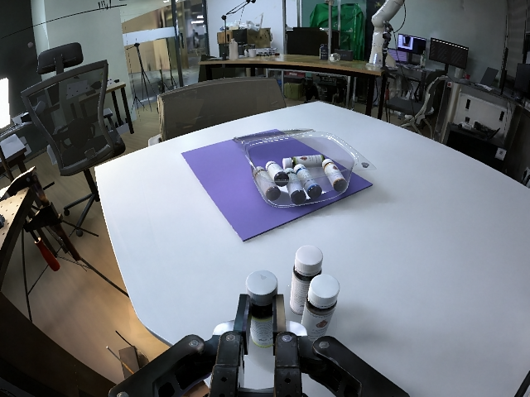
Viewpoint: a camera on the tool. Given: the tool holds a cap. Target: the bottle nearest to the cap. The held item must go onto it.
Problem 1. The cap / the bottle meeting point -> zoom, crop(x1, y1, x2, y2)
crop(200, 230, 300, 330)
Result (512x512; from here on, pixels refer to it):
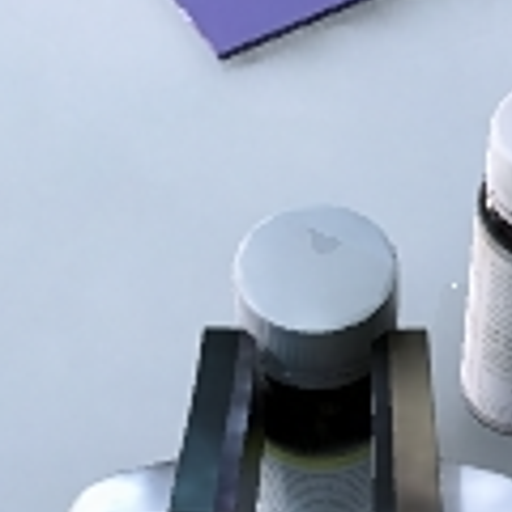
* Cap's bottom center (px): (317, 323)
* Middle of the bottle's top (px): (318, 347)
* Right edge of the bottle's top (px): (378, 342)
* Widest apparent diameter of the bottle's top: 119 px
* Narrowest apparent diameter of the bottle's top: 97 px
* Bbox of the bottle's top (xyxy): [258, 299, 377, 397]
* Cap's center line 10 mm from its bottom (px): (316, 281)
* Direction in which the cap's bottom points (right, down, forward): [0.01, 0.81, 0.58]
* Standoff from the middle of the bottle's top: 2.8 mm
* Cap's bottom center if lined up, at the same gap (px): (317, 336)
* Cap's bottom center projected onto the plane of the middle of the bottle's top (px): (318, 334)
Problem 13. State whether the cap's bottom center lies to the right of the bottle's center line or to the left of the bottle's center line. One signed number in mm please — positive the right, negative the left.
+0.2
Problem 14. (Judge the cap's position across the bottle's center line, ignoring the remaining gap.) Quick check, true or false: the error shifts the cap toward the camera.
False
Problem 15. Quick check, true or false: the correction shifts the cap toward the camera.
True
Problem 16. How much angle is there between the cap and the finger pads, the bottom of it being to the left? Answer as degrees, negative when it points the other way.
+1
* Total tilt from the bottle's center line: 1 degree
